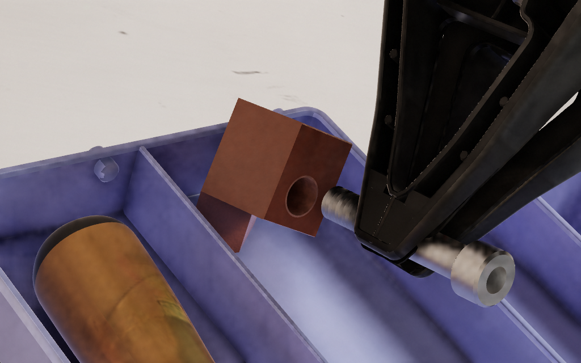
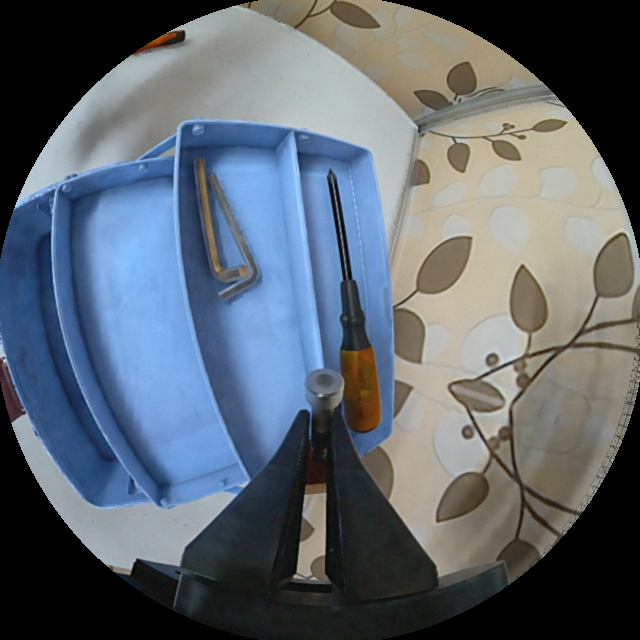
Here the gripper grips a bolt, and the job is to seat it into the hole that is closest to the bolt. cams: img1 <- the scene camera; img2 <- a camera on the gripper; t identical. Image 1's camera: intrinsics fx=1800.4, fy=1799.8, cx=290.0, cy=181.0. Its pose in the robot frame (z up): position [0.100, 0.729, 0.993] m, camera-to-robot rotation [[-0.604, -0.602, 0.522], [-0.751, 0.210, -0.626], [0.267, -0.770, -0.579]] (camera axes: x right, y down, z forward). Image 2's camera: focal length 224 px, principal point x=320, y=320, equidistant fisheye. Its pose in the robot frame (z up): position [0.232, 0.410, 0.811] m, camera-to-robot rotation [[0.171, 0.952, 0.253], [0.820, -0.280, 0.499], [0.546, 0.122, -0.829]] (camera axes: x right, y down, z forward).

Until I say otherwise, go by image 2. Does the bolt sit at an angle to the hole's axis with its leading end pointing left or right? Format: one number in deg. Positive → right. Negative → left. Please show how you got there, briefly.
Leading end at x=319, y=451
50 mm back along its center line: x=323, y=391
If it were straight, that would be at x=324, y=394
The difference has a component of 0.9 px left
At about 2.8 px/mm, that's 0.9 / 2.8 = 0.3 mm
Its tail end leans asin(0.3 / 50) = 0° that way
Final answer: 0

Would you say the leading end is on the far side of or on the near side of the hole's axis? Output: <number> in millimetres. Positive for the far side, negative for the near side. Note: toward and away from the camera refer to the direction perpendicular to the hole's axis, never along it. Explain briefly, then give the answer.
Image 2: leading end at x=319, y=451, hole at x=318, y=455
Image 1: leading end at x=332, y=201, hole at x=301, y=196
Let g be the gap along the axis, d the offset away from image 2's camera, and s the offset to the right in image 2
s ≈ 0.1 mm
In image 2 it looks 2.3 mm out along the axis: 0.39 g + 0.92 d = 2.3
In image 1 it looks 7.5 mm out along the axis: 0.72 g - 0.11 d - 0.68 s = 7.5
Solving: g = 10.2 mm, d = -1.8 mm
Final answer: -1.8

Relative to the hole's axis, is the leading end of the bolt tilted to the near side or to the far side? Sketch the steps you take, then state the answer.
If it were straight, the bolt would be seen about 24° from end-on
It's seen about 26° from end-on
Its tail end leans 26 - 24 = 2° to the far side, so its leading end points to the near side
Final answer: near side

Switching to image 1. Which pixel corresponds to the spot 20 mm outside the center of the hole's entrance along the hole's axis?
x=356, y=220

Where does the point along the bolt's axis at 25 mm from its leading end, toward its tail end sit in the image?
x=402, y=235

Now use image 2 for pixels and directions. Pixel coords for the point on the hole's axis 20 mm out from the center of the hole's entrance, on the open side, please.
x=320, y=440

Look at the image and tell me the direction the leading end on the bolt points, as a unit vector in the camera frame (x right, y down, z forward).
[-0.03, 0.86, 0.51]

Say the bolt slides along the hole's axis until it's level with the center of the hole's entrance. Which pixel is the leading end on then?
x=318, y=458

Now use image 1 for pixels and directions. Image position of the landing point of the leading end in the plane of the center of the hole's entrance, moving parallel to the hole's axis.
x=305, y=190
